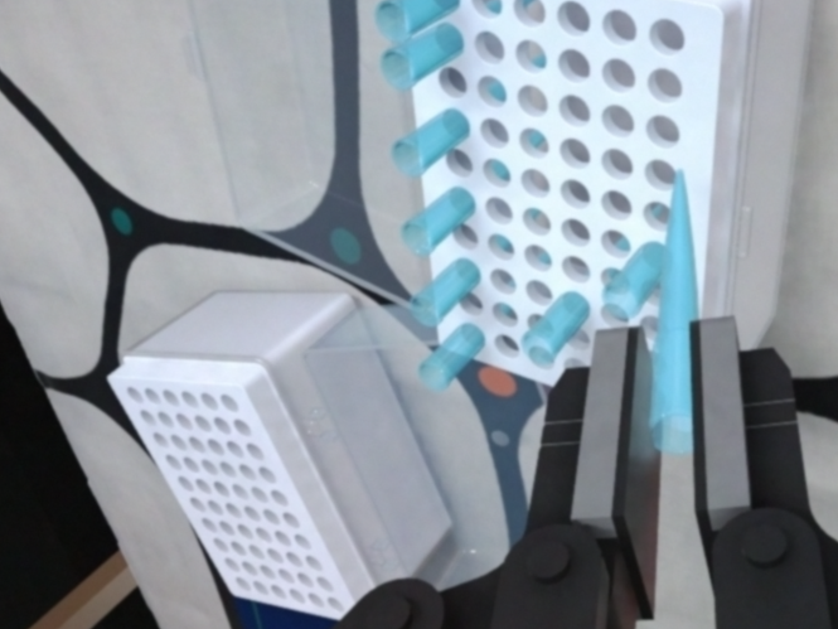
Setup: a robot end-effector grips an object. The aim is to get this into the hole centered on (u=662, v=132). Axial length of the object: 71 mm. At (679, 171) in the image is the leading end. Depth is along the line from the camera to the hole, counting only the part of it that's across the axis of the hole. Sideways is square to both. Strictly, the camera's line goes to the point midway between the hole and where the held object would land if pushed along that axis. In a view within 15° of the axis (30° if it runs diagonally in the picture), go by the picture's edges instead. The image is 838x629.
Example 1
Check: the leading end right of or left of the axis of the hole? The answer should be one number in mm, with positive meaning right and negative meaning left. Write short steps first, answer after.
Leading end at (679, 171), hole at (662, 132)
Gap along the axis ≈ 9.2 mm
Pushed straight in, it lands at (697, 152)
Its miss has a component of 38.7 px right
Scale that way ≈ 4.75 px/mm
Offset = 38.7 / 4.75 = 8.1 mm
So: 8.1

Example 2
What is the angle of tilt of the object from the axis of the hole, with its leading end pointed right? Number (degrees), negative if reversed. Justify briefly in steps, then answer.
Leading end at (679, 171)
50 mm back along its center line: (678, 338)
If it were straight, that would be at (559, 301)
The difference has a component of 109.5 px right
At about 6.04 px/mm, that's 109.5 / 6.04 = 18.1 mm
Its tail end leans asin(18.1 / 50) = 21° that way, so its leading end points left
So: -21

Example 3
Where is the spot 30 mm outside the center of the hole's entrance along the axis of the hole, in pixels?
(597, 196)

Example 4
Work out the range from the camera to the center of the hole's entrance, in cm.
21.7 cm

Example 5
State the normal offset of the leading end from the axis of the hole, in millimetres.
8.5
